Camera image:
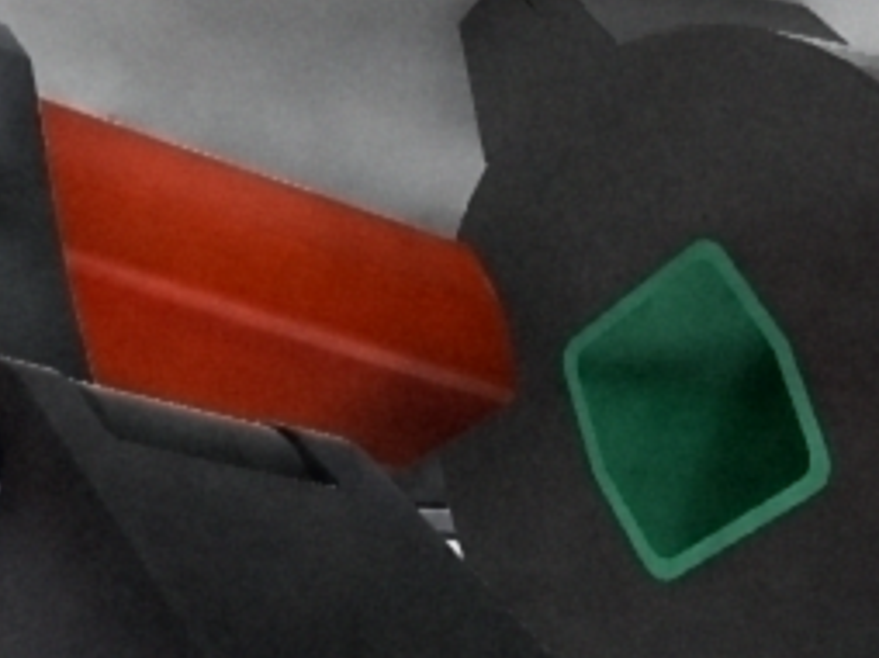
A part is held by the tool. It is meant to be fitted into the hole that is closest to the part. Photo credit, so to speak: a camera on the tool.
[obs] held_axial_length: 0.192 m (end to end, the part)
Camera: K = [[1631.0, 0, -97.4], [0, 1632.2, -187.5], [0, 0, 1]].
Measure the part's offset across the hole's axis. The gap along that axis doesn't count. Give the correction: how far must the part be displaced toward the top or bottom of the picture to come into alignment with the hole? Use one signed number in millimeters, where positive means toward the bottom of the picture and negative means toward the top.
+2 mm

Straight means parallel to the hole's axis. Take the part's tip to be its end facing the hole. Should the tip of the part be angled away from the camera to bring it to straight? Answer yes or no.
no

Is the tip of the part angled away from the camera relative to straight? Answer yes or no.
yes

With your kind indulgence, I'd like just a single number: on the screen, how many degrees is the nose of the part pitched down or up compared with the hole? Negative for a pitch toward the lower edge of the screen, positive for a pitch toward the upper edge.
-8°

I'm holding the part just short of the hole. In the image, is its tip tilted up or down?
Down

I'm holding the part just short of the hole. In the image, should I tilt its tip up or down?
Up

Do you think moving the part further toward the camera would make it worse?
No
